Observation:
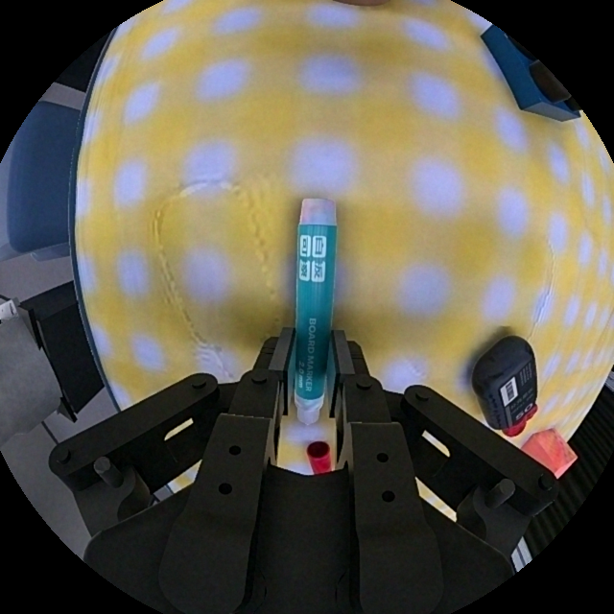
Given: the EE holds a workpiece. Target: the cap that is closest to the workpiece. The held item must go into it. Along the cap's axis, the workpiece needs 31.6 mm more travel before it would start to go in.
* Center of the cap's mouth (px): [318, 449]
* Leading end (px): [307, 424]
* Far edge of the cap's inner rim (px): [316, 442]
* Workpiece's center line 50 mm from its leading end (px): [311, 354]
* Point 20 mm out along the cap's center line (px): [314, 432]
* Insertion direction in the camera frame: [0.15, 0.93, 0.33]
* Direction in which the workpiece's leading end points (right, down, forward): [-0.04, 0.94, 0.34]
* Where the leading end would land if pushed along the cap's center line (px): [314, 452]
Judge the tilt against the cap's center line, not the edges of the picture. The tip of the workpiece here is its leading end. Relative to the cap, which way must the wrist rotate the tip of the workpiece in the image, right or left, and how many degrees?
Right, 10.5 degrees
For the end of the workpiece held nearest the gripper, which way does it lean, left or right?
right
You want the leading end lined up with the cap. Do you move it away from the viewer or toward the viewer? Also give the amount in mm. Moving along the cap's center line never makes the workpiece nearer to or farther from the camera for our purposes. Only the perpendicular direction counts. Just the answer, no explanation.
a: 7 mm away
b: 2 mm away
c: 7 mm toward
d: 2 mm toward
b
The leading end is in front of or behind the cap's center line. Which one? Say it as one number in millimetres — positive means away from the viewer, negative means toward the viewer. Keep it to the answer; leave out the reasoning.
-2
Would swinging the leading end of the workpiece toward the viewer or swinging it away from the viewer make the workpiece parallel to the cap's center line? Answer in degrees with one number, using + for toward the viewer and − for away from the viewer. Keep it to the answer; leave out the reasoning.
2.2
